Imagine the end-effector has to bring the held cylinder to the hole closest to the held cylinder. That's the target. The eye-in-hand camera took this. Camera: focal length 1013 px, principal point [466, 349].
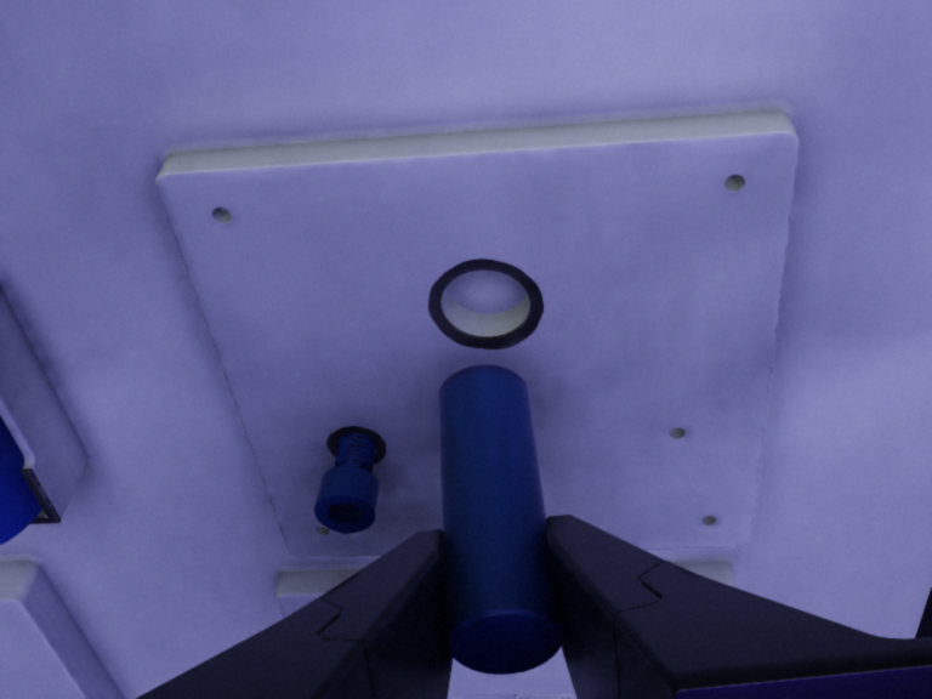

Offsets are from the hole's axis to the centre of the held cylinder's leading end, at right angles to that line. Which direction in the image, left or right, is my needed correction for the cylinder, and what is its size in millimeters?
Left, 0.6 mm
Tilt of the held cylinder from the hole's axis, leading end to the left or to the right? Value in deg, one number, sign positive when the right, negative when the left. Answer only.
-6
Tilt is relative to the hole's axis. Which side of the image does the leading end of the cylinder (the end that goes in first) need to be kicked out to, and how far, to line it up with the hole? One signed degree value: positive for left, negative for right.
-6°
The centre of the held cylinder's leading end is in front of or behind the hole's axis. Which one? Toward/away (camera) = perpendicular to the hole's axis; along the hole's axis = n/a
behind
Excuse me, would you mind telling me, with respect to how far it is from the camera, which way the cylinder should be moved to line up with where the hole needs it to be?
Nearer the camera
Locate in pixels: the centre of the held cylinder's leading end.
[483, 396]
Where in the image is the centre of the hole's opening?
[485, 305]
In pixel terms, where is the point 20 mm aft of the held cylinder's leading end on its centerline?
[490, 483]
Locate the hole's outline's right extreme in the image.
[530, 308]
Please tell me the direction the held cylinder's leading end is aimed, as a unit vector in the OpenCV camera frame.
[-0.05, -0.66, 0.75]
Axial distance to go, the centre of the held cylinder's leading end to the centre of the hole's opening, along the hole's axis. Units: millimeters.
22.5 mm
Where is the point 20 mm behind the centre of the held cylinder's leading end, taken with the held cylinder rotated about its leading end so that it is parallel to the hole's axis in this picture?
[478, 483]
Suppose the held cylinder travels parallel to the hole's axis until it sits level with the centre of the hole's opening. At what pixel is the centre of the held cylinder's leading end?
[488, 314]
